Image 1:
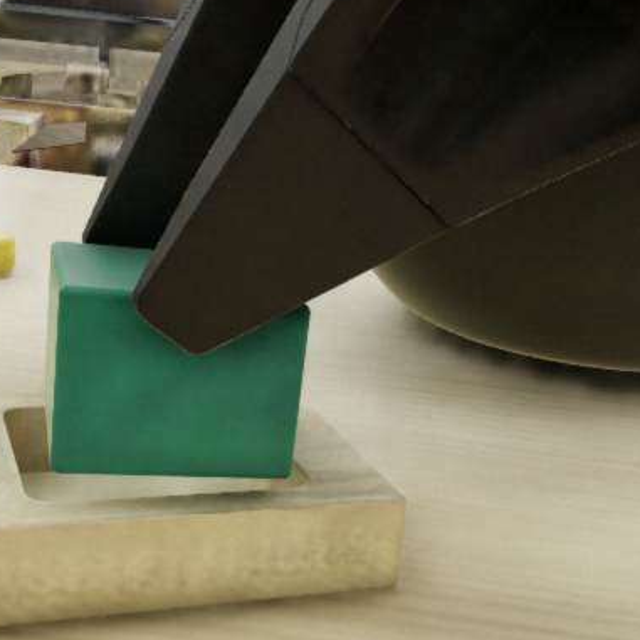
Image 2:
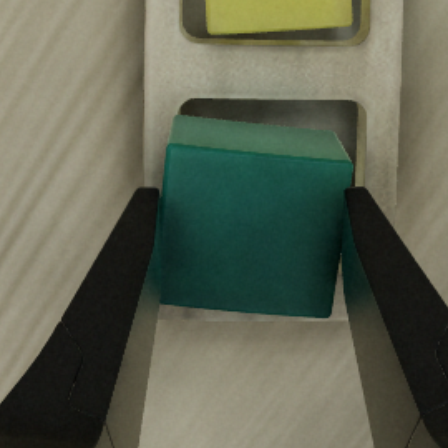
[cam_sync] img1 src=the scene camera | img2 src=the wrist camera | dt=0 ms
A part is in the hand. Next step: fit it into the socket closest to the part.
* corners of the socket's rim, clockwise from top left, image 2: (177, 96), (367, 99), (360, 274), (175, 273)
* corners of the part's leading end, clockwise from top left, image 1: (43, 398), (247, 408), (292, 482), (49, 476)
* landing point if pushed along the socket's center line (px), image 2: (245, 191)
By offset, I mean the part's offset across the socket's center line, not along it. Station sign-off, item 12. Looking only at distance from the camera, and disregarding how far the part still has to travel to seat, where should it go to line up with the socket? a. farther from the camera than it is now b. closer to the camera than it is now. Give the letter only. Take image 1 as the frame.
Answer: a
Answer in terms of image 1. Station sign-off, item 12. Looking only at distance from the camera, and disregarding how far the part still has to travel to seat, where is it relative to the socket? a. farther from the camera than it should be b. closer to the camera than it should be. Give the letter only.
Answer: b
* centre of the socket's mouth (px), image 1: (149, 444)
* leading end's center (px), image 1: (160, 438)
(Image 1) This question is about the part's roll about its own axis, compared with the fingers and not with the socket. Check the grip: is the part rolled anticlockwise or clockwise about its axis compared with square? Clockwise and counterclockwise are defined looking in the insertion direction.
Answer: clockwise
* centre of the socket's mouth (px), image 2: (270, 189)
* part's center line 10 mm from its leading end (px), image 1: (166, 372)
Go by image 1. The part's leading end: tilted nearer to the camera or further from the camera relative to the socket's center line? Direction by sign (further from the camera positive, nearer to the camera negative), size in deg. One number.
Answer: -1
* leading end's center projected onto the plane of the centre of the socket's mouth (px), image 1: (160, 456)
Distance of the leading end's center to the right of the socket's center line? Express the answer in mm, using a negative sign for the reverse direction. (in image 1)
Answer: +1.6
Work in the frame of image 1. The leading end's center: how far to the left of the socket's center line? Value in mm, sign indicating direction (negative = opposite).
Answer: -1.6
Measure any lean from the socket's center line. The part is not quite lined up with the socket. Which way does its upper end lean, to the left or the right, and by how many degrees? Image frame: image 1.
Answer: To the right, 3°
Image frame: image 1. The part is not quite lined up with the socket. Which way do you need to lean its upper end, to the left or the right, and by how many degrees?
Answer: To the left, 3°
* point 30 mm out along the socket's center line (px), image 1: (154, 245)
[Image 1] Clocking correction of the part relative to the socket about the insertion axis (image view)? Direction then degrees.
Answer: CCW 5 deg
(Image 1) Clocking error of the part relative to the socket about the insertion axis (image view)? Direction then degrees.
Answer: CW 5 deg
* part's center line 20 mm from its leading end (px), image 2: (250, 228)
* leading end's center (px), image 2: (246, 195)
